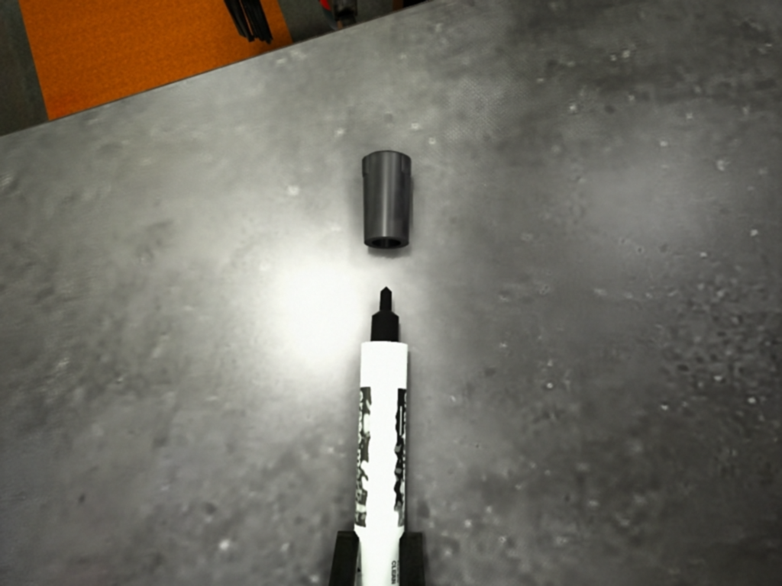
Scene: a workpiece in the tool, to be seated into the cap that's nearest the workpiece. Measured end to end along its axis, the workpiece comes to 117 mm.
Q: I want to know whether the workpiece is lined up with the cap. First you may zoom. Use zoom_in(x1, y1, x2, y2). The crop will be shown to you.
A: zoom_in(270, 180, 470, 380)
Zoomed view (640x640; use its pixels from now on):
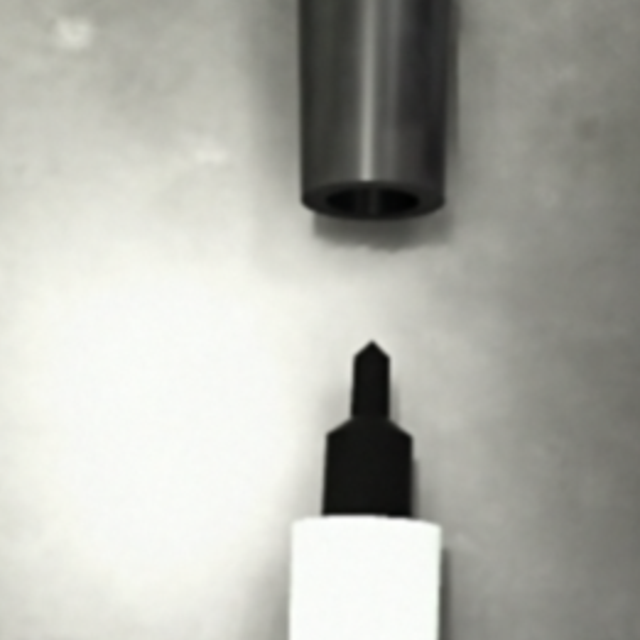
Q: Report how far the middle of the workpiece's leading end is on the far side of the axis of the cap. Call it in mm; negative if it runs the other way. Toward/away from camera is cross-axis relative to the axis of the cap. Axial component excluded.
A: 1.6
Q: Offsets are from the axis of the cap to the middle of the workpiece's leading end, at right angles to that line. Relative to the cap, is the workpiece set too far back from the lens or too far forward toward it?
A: Too far back from the lens, 1.6 mm.
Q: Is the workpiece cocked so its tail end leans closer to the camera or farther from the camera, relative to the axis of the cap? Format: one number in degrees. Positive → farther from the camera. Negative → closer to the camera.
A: -3
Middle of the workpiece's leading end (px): (372, 340)
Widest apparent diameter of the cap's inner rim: 94 px
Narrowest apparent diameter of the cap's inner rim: 26 px
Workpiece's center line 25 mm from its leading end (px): (365, 564)
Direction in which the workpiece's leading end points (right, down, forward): [0.03, -0.97, 0.24]
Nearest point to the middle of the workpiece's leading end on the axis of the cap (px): (371, 337)
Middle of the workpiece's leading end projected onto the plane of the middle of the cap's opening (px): (373, 205)
